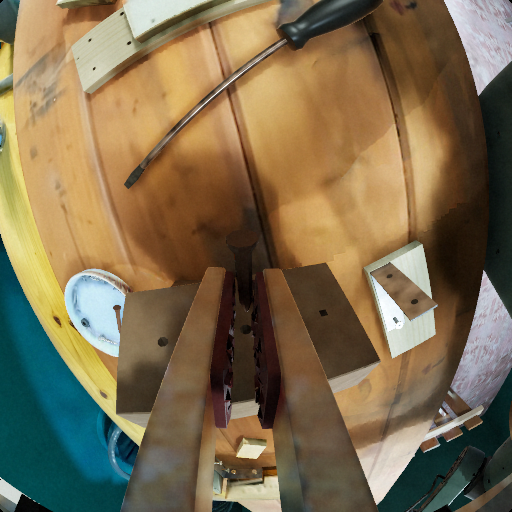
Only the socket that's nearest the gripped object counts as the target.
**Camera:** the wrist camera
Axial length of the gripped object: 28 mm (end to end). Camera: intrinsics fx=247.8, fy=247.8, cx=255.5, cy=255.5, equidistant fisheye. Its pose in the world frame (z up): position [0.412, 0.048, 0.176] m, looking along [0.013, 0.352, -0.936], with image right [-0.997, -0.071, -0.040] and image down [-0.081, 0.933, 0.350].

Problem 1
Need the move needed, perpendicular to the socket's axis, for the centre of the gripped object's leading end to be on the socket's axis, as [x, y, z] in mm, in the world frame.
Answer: [1.8, -3.7, -9.5]
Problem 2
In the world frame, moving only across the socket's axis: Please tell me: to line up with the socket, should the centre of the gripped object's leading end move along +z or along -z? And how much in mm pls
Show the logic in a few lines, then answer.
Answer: Move right ≈ -0.5 mm, along [-0.99, -0.08, -0.10]
Move farther from the camera ≈ 10.3 mm, along [0.12, -0.36, -0.92]
z: -0.5 × -0.1 + 10.3 × -0.92 = -9.4 mm
=> 9.4 mm -z
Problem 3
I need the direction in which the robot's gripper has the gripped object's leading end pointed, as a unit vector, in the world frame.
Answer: [-0.07, 0.95, -0.29]
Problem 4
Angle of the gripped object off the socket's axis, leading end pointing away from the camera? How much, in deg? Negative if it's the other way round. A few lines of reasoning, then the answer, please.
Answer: If it were straight, the gripped object would be seen about 35° from end-on
It's seen about 40° from end-on
Its rear end leans 40 - 35 = 5° farther from the camera, so its leading end points closer to the camera
=> -5
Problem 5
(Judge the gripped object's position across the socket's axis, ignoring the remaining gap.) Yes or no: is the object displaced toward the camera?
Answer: Yes
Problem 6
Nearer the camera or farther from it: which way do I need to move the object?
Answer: Farther from it.
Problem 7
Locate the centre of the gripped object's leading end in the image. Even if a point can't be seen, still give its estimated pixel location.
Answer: (246, 310)
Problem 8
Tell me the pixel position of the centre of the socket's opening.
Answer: (245, 329)
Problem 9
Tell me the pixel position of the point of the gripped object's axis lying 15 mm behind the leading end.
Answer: (244, 276)
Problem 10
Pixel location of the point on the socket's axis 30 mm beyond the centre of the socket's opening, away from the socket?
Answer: (243, 284)
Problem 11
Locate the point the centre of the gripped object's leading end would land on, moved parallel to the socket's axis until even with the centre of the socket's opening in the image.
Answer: (247, 350)
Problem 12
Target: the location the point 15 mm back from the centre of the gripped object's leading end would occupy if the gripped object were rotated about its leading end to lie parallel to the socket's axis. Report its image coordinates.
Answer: (245, 279)
